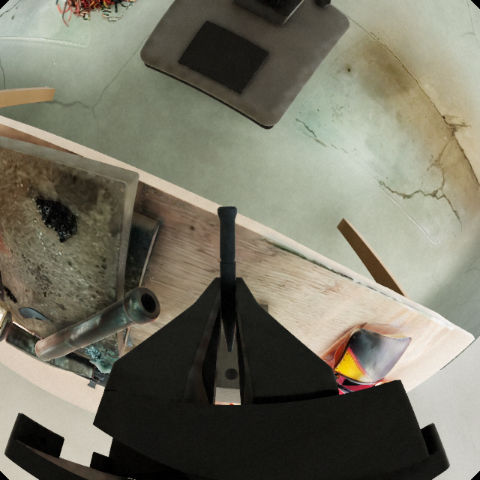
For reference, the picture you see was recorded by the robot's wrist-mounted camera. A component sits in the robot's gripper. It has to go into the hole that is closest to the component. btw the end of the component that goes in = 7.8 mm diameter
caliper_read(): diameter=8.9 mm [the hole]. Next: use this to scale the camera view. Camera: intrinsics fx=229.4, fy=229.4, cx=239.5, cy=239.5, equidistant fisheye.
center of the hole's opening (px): [231, 374]
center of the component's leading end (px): [229, 350]
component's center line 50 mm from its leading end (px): [228, 265]
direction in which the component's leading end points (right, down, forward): [0.00, 0.98, 0.18]
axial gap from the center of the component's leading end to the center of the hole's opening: 32.9 mm
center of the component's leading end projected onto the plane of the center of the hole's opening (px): [231, 374]
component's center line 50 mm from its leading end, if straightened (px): [226, 286]

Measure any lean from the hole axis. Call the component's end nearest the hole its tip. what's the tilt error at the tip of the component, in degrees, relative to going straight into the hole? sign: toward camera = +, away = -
+21°

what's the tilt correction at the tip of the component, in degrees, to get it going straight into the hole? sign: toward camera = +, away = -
-21°
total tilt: 21°
